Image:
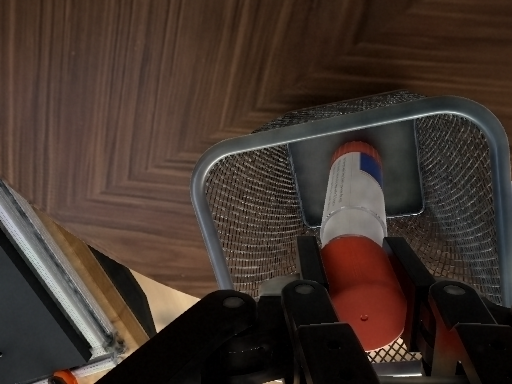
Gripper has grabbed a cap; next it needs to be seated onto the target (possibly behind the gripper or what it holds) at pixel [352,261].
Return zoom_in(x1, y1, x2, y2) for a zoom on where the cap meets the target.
zoom_in(270, 190, 420, 340)
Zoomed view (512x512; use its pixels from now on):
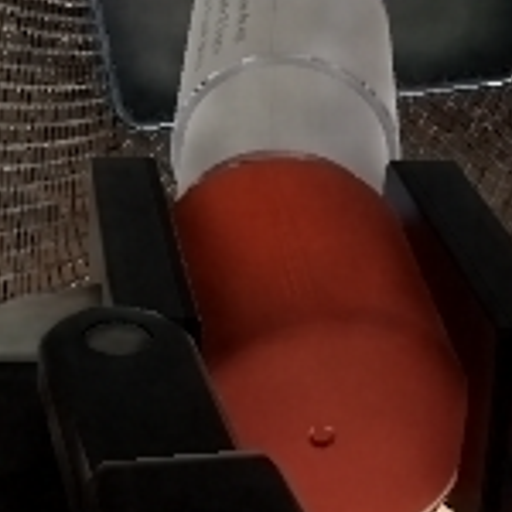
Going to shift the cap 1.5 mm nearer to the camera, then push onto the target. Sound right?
Not yet. That move goes the wrong way. Swing the cap's back end 10° to the left, pivoting on its leading end. Move the cap 1.5 mm further from the camera. Then guide it straight on.
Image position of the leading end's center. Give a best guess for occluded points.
[274, 273]
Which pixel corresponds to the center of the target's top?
[279, 245]
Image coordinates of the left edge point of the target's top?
[168, 237]
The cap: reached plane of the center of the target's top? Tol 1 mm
no
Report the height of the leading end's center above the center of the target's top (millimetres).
7.8
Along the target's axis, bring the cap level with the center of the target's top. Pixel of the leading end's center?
[276, 232]
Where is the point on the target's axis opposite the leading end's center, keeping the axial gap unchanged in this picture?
[278, 286]
